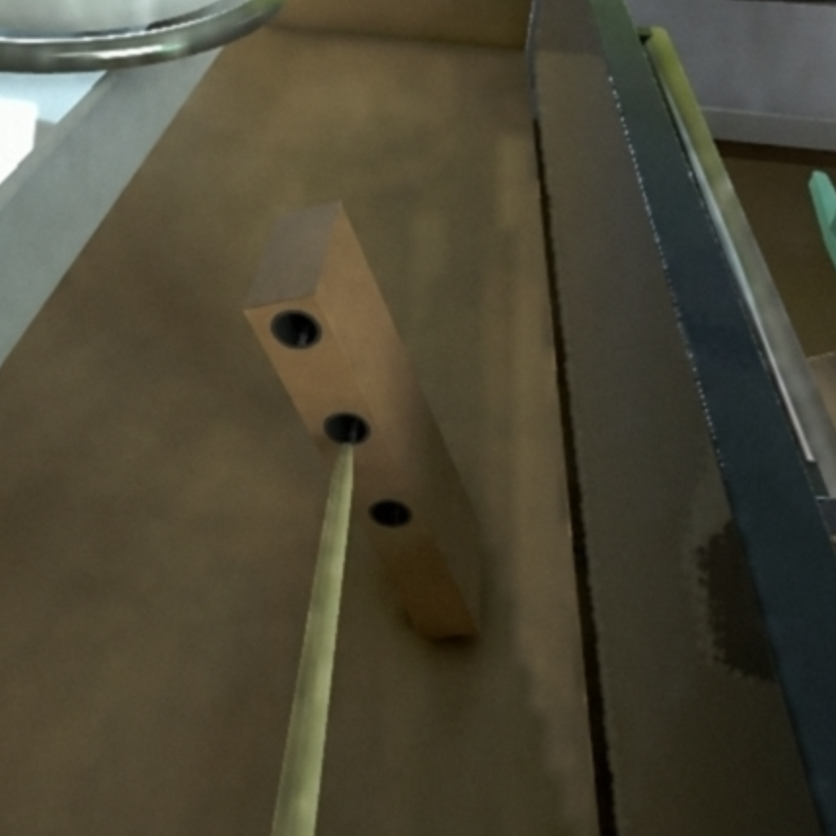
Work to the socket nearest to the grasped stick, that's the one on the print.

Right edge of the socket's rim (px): (366, 432)
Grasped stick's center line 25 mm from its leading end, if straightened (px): (333, 523)
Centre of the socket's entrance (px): (347, 429)
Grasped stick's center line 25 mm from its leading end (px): (339, 500)
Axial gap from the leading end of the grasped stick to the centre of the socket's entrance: 4 mm

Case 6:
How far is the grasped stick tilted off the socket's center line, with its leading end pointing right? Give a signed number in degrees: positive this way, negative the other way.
-1.0
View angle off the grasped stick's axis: 31.3°
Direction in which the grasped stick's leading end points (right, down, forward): [0.05, -0.29, 0.96]
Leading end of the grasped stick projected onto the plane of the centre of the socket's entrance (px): (348, 435)

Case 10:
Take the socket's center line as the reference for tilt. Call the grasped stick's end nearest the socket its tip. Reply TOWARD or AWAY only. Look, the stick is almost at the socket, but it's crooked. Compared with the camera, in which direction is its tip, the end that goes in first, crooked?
AWAY

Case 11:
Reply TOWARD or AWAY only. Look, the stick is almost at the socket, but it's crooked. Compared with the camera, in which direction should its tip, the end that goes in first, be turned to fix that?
TOWARD
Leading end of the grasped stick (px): (346, 445)

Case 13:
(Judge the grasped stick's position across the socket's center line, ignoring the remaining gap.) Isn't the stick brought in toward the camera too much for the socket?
No

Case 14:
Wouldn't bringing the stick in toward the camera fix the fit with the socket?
Yes
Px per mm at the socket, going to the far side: 2.5
